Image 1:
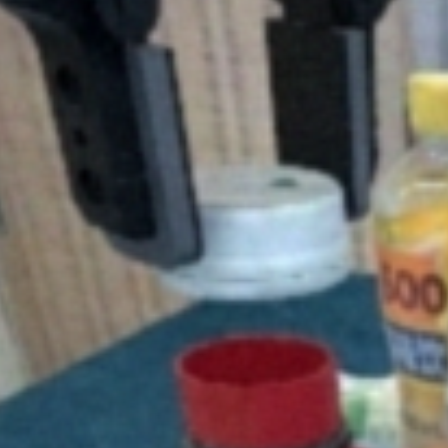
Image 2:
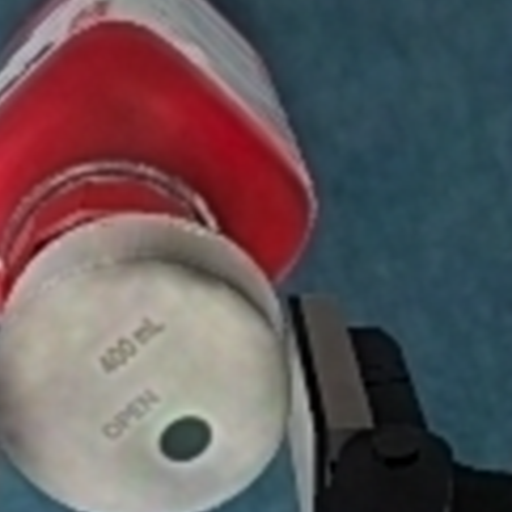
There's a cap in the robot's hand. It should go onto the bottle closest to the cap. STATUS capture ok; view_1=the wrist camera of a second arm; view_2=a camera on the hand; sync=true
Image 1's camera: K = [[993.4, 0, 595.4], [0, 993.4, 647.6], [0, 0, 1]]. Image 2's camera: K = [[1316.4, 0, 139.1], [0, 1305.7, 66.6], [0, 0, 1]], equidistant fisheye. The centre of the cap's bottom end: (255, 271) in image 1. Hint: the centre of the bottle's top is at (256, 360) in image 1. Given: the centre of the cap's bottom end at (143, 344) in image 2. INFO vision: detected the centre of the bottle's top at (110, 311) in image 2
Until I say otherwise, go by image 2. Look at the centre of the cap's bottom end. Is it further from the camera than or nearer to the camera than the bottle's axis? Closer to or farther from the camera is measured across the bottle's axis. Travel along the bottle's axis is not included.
Nearer
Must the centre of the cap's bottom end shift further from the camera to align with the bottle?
Yes
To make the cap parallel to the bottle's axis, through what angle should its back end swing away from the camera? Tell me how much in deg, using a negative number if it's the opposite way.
0
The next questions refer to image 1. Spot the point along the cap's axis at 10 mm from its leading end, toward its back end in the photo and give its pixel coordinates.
(248, 222)
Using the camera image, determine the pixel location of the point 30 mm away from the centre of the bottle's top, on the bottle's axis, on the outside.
(235, 217)
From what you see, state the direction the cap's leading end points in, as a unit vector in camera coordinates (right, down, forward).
[-0.04, 0.80, 0.60]
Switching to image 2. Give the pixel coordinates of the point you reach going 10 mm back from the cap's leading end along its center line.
(141, 375)
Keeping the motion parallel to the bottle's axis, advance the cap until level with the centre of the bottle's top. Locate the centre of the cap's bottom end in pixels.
(143, 295)
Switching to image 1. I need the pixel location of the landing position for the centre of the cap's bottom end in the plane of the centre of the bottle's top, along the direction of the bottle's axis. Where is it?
(267, 351)
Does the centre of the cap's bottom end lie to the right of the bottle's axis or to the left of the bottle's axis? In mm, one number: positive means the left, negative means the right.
-2.6
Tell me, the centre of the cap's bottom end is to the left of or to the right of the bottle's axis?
Right
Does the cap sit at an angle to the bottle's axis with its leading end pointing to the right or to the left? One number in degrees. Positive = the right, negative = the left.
1
